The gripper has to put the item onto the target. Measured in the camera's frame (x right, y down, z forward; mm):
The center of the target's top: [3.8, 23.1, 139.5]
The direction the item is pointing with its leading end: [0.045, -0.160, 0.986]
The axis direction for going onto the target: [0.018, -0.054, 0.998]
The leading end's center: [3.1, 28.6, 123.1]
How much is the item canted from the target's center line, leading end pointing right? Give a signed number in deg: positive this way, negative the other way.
2
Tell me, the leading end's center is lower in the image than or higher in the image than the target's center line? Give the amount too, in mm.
4.6 mm lower
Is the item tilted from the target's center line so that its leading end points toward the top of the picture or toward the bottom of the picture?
up
